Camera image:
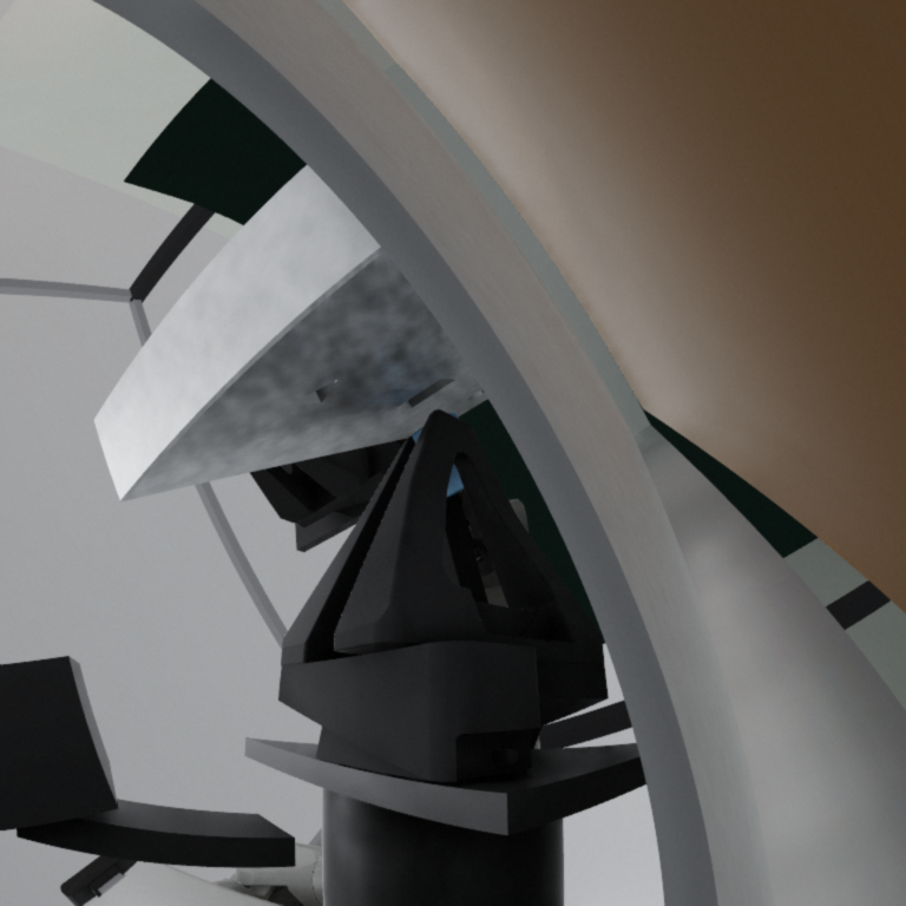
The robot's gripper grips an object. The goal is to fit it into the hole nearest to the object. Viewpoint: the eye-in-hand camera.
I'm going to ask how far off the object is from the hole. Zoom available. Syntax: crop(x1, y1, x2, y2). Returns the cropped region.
crop(360, 330, 510, 480)
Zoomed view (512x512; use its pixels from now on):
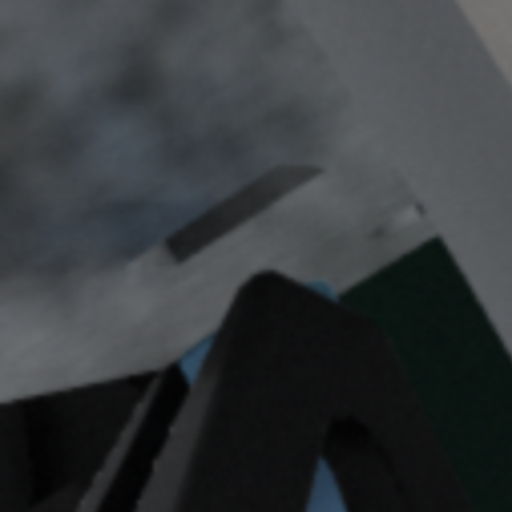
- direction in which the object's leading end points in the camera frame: [-0.48, -0.87, 0.08]
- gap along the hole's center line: 9.0 mm
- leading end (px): (246, 314)
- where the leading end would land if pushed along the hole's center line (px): (201, 232)

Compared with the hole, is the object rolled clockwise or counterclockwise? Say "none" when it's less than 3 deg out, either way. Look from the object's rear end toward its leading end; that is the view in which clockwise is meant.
counterclockwise

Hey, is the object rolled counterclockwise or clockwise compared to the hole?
counterclockwise

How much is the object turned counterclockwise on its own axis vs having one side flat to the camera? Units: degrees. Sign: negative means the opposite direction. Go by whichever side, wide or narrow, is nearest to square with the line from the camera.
30

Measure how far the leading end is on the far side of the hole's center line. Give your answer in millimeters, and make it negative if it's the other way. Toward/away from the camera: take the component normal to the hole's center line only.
0.6
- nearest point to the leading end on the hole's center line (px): (270, 300)
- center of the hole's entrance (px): (225, 217)
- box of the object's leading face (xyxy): [167, 271, 325, 357]
